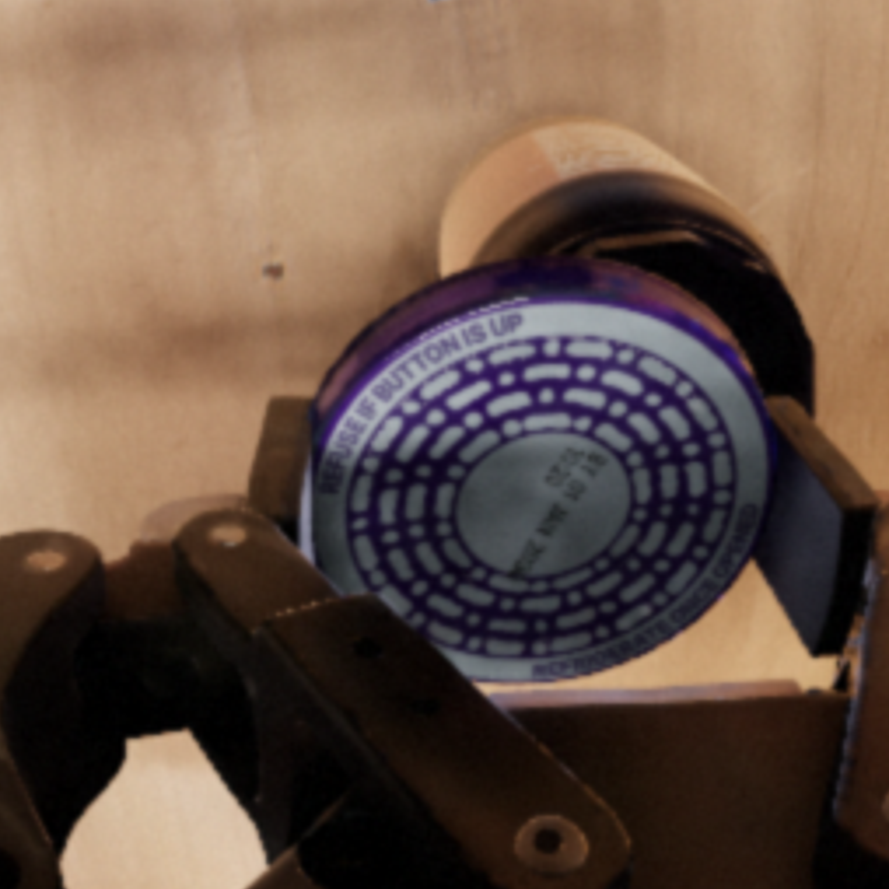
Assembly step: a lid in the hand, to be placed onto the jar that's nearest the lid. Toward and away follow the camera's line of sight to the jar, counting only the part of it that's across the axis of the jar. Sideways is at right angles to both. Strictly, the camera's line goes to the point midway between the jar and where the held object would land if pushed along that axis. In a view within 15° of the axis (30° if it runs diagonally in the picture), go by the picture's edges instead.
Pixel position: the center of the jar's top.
(656, 407)
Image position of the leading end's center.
(536, 473)
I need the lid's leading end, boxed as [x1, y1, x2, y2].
[296, 252, 763, 648]
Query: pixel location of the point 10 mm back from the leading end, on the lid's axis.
(546, 515)
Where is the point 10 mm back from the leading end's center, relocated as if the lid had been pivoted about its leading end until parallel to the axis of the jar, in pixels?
(542, 505)
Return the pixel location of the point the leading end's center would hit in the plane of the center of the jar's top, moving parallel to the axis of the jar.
(517, 385)
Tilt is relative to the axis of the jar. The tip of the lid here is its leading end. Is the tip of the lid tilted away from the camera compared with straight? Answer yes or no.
no
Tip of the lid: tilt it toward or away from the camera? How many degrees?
Away, 9°
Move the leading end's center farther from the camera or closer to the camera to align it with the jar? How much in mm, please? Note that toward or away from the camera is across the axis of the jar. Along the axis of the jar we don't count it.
Farther, 13.0 mm
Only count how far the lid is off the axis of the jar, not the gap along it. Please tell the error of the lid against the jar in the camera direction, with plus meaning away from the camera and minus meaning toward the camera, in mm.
-13.0 mm
